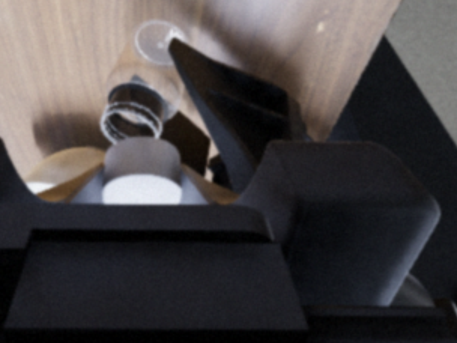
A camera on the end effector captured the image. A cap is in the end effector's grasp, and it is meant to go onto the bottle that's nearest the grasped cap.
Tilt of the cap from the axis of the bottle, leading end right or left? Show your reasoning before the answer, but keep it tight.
Leading end at (144, 158)
10 mm back along its center line: (144, 178)
If it were straight, that would be at (138, 177)
The difference has a component of 5.5 px right
At about 2.15 px/mm, that's 5.5 / 2.15 = 2.6 mm
Its back end leans asin(2.6 / 10) = 15° that way, so its leading end points left
Final answer: Left
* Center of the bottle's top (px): (128, 132)
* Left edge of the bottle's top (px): (99, 122)
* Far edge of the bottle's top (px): (123, 149)
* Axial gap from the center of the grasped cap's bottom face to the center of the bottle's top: 11.0 mm
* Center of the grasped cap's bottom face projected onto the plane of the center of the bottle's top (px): (149, 138)
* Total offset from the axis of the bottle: 11.7 mm
